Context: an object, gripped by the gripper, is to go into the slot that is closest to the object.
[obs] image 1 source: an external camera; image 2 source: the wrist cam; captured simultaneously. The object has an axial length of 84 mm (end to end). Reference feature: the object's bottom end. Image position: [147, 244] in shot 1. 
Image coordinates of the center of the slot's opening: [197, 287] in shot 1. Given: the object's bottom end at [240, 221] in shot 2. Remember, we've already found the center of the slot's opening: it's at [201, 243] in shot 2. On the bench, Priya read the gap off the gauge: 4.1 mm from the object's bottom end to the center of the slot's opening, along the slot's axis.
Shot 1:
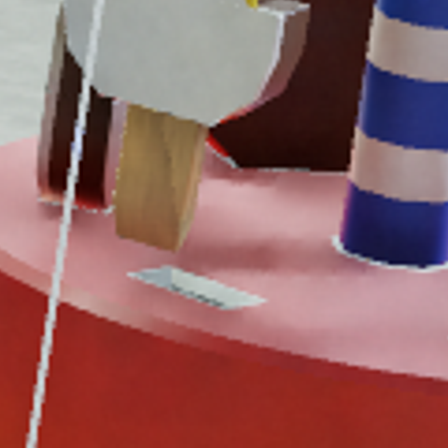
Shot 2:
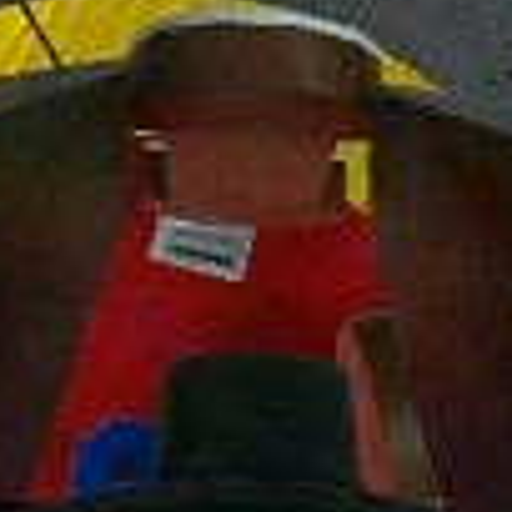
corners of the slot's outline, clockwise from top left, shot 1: [139, 275], [172, 269], [255, 299], [222, 306]
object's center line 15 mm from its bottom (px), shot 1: [168, 113]
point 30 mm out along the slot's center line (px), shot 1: [238, 25]
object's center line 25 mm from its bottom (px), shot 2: [244, 183]
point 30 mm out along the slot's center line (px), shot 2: [203, 202]
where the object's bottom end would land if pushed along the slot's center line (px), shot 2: [239, 226]
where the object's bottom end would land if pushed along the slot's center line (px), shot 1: [142, 279]
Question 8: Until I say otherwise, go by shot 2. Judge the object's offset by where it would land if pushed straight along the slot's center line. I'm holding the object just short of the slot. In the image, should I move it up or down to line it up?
down
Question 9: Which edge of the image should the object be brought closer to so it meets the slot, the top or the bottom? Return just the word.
bottom
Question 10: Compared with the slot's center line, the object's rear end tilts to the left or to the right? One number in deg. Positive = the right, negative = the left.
-1
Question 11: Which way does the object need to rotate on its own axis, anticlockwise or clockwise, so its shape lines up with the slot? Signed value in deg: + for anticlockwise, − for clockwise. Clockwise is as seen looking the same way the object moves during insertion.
-12
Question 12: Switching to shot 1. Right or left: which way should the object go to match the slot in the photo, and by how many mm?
Right, 6 mm
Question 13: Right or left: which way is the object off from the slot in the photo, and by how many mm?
Left, 6 mm
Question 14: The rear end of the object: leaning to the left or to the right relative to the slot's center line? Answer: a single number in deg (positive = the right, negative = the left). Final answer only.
0
